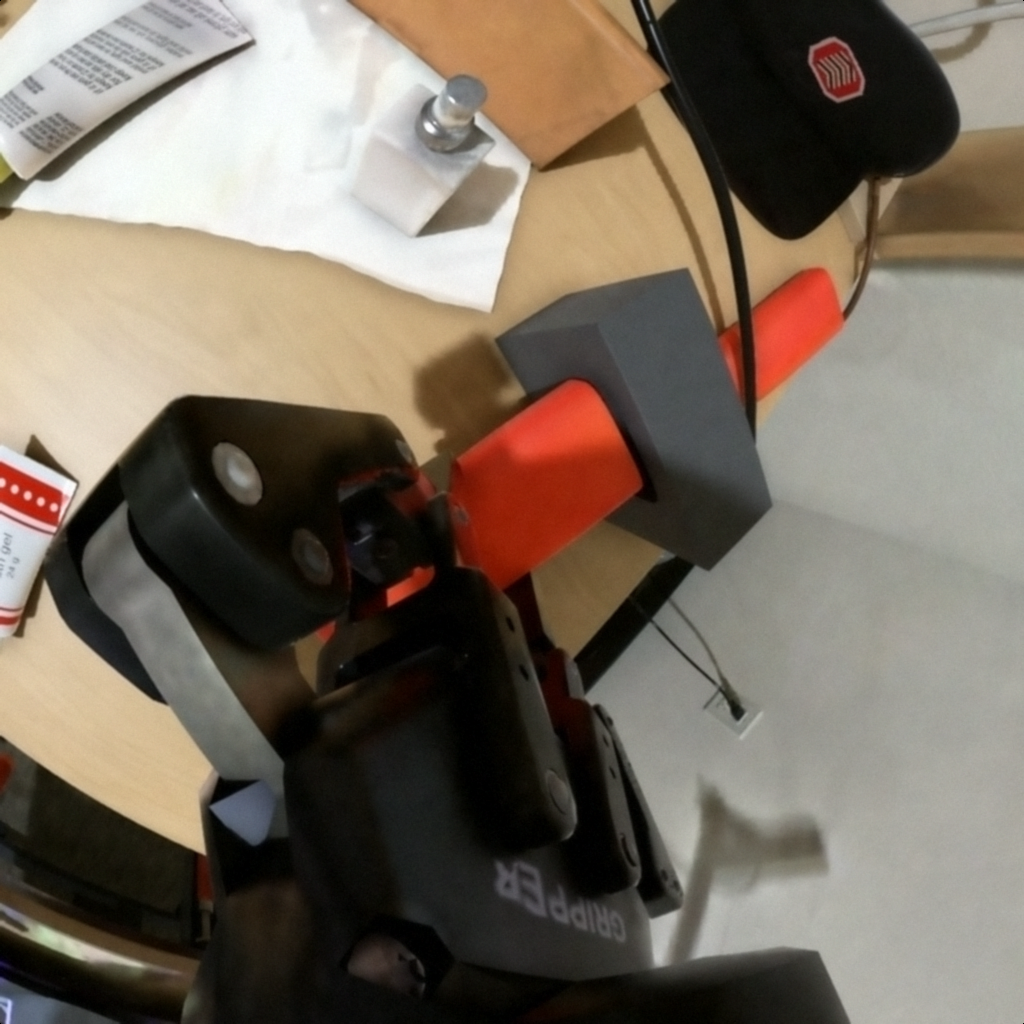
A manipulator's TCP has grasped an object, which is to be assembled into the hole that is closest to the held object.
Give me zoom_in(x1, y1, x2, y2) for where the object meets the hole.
zoom_in(250, 180, 700, 630)
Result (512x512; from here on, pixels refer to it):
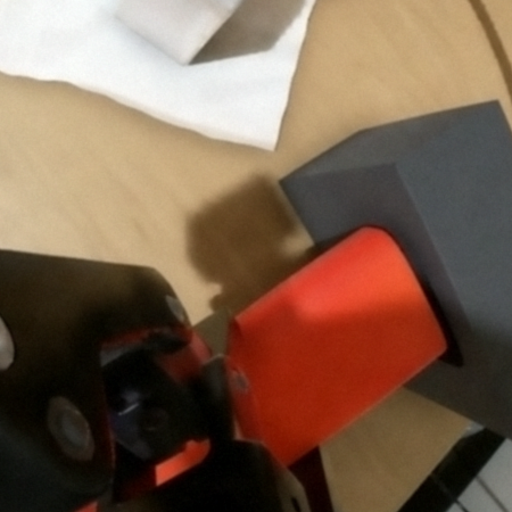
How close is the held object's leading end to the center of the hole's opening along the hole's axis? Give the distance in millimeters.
2.6 mm
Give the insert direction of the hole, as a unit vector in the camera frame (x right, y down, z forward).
[0.78, -0.61, 0.17]
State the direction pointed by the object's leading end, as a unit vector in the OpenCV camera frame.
[0.80, -0.59, 0.11]
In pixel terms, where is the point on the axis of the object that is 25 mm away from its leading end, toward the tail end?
x=335, y=341
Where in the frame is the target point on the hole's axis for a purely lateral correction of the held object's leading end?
x=414, y=312
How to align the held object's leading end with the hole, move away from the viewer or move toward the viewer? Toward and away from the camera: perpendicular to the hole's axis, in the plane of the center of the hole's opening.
away
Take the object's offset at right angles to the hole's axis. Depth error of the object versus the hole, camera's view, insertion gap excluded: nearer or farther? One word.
nearer
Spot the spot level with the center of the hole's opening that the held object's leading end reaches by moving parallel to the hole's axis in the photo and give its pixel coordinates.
x=413, y=283
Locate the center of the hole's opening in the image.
x=421, y=307
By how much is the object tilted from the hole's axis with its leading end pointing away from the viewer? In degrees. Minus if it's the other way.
-4
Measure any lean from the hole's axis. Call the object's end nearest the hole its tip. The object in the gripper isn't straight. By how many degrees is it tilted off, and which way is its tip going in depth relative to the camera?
4°, tip toward the camera
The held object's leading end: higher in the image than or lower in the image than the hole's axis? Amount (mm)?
6.7 mm higher
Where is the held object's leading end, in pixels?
x=406, y=289
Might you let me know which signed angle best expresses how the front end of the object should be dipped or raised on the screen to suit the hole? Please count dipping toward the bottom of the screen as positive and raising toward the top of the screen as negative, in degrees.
-2°
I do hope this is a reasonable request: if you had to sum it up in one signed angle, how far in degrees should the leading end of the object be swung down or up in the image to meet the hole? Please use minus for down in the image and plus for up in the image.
+2°
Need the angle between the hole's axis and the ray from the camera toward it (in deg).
66
